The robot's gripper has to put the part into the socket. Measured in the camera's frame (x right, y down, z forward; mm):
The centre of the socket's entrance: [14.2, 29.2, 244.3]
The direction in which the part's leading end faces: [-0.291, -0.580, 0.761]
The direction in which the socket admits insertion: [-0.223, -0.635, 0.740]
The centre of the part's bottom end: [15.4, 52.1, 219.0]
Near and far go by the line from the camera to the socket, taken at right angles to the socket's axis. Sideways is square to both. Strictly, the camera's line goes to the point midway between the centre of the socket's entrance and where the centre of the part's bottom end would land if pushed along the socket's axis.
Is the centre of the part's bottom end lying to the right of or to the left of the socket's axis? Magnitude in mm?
Left, 6.5 mm
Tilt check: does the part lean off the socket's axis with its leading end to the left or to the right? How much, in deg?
Left, 5°
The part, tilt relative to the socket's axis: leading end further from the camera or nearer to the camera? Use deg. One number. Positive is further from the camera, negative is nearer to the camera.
2
